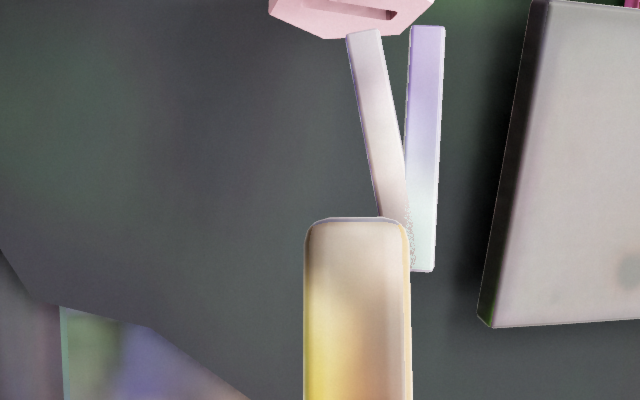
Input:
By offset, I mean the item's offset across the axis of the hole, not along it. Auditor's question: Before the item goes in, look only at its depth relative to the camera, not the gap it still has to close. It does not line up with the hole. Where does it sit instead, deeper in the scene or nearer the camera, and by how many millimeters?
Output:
Nearer the camera, 10.9 mm
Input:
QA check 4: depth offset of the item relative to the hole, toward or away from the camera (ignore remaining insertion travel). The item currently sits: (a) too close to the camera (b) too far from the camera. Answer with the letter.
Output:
a
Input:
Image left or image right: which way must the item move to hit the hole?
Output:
Image left
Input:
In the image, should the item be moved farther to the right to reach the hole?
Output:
No
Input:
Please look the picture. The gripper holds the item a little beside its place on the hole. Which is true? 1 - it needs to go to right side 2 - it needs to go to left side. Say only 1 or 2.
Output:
2
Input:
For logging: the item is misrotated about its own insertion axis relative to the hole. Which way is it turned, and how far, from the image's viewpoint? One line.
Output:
counterclockwise 21 degrees
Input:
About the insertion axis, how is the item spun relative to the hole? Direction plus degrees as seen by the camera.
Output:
CCW 21°
